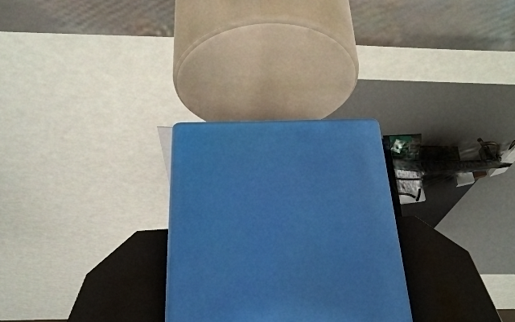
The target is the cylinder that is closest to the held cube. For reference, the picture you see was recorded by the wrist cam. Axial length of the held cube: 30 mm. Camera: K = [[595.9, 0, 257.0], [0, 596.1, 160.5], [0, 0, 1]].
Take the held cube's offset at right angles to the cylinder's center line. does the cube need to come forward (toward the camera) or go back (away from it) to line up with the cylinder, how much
forward, 2 mm
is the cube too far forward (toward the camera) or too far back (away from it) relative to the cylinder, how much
too far back, 2 mm
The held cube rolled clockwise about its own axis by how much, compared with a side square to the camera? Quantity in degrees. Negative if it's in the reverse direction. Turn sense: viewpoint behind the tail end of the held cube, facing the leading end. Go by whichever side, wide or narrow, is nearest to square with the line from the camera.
+4
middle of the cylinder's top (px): (266, 86)
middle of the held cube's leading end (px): (271, 171)
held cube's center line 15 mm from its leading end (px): (277, 266)
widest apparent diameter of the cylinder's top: 188 px
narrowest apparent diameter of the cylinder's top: 113 px
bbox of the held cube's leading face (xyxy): [171, 115, 379, 213]
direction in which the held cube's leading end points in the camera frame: [-0.04, -0.87, 0.50]
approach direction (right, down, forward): [-0.04, -0.87, 0.50]
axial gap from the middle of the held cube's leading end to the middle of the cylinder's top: 15 mm
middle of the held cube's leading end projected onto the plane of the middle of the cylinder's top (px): (266, 92)
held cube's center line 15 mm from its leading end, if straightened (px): (277, 266)
